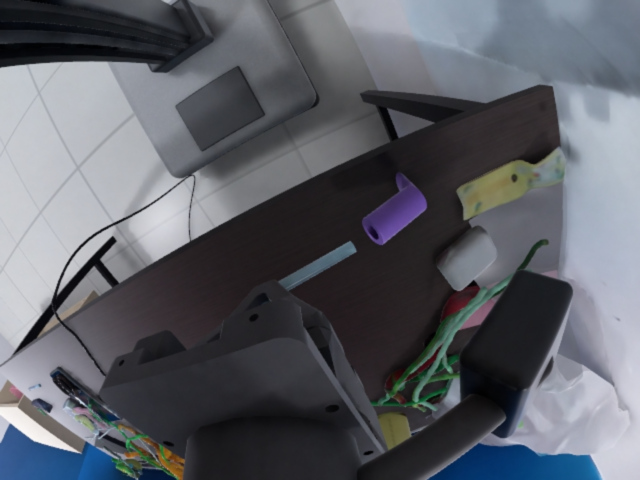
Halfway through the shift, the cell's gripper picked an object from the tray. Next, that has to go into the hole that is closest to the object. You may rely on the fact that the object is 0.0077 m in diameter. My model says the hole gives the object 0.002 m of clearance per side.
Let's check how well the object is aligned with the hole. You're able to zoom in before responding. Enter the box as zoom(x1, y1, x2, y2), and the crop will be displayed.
zoom(290, 210, 390, 310)
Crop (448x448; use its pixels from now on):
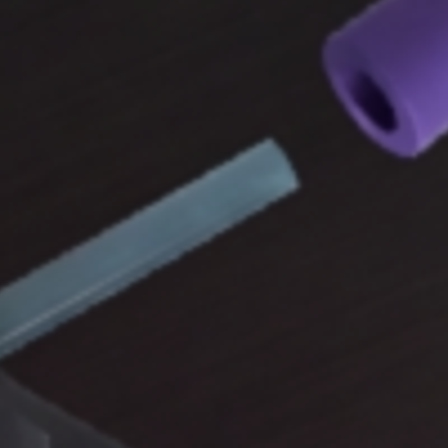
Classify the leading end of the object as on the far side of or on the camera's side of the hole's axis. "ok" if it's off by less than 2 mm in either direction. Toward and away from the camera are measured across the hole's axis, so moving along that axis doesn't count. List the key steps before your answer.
Leading end at [281, 163], hole at [369, 98]
Gap along the axis ≈ 15.7 mm
Pushed straight in, it lands at [367, 98]
Its miss has a component of 1.1 px away from the camera
Scale that way ≈ 2.53 px/mm
Offset = 1.1 / 2.53 = 0.4 mm
Answer: ok
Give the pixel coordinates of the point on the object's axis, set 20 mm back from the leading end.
[154, 236]
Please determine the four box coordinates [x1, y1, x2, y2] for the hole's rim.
[341, 63, 397, 133]
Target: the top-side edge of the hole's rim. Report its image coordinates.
[343, 64]
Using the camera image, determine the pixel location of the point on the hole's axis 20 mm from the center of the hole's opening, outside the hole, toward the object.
[258, 183]
